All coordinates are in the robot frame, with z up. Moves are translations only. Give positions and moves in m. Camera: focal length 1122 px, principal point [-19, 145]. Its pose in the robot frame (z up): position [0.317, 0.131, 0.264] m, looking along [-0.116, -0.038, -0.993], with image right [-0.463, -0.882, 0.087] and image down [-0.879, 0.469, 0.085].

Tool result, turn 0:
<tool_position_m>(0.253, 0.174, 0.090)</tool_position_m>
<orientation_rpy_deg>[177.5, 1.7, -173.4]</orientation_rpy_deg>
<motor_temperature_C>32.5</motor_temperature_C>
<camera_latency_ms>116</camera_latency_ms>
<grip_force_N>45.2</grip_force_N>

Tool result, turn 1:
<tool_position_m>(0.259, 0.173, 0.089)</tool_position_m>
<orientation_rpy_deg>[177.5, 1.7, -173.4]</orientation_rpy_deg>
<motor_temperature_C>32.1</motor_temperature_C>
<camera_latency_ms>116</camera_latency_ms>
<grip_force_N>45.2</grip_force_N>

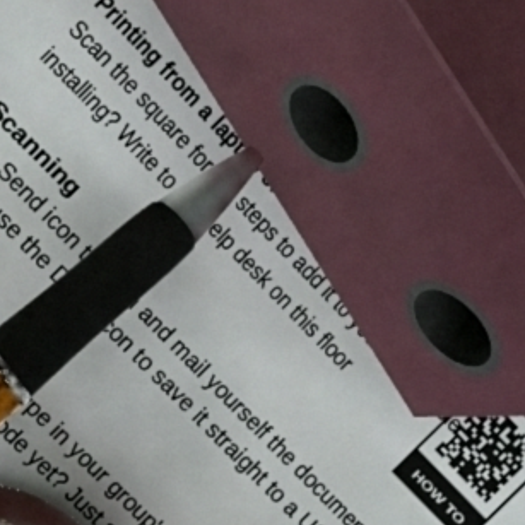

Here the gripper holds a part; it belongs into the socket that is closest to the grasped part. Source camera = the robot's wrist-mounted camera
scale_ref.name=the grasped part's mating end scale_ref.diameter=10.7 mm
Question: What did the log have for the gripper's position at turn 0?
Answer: (0.253, 0.174, 0.090)

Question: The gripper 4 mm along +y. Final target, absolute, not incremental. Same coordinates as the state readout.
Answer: (0.259, 0.177, 0.089)
